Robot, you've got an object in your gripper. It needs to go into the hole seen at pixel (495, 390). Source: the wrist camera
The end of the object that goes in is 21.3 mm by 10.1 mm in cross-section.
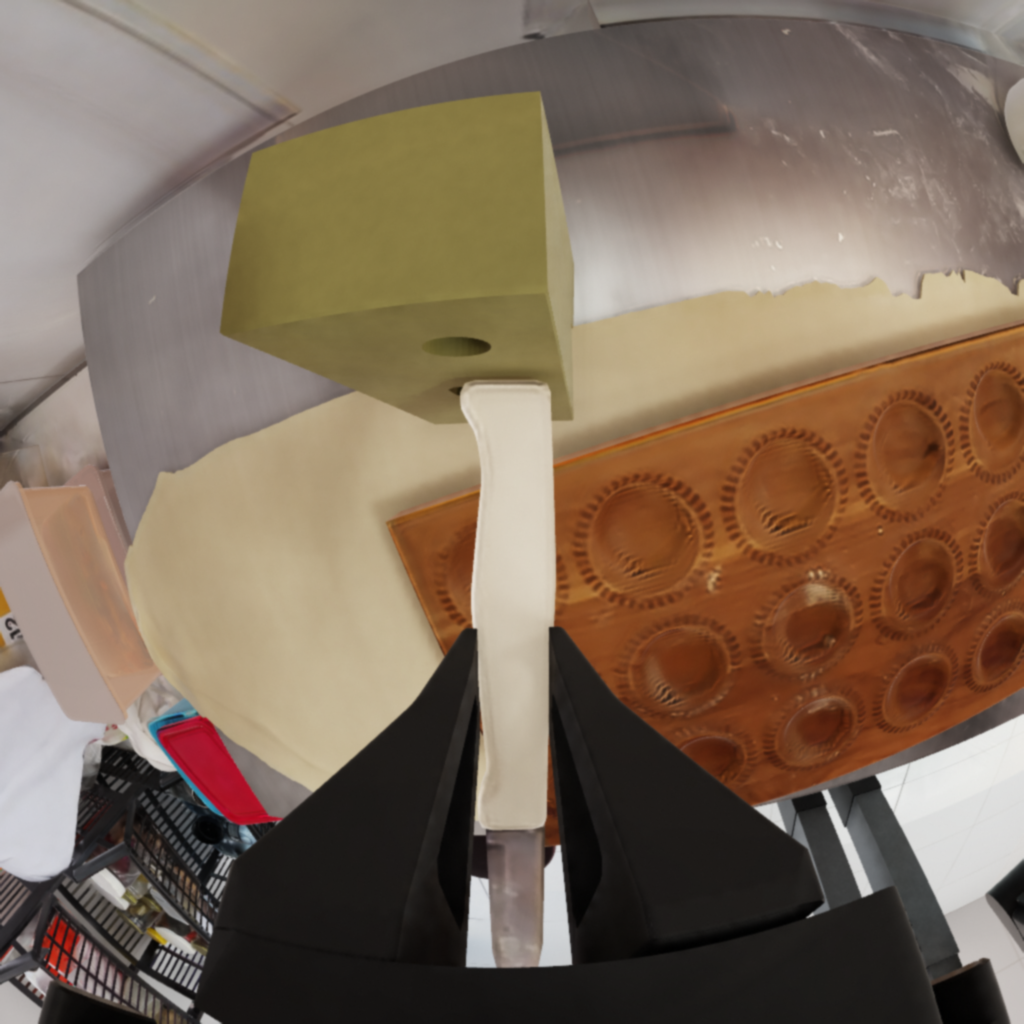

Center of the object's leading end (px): (506, 383)
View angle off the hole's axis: 78°
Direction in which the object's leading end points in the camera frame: [0.00, -1.00, 0.09]
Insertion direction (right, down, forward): [-0.01, -1.00, -0.04]
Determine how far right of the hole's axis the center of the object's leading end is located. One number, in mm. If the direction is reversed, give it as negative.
+2.7
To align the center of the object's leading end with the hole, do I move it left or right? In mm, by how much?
Left, 2.7 mm
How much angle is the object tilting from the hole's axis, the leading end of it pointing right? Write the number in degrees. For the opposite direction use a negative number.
0
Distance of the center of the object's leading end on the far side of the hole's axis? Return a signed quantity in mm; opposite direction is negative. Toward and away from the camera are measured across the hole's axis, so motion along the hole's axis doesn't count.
-16.3
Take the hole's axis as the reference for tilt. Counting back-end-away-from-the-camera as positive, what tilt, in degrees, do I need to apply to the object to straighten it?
7 degrees
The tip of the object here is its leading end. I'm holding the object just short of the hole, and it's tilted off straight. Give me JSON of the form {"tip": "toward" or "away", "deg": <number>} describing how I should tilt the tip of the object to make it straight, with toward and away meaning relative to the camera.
{"tip": "toward", "deg": 7}
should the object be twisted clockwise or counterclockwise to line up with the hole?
counterclockwise
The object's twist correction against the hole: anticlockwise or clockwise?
The twist correction is anticlockwise.
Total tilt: 7°
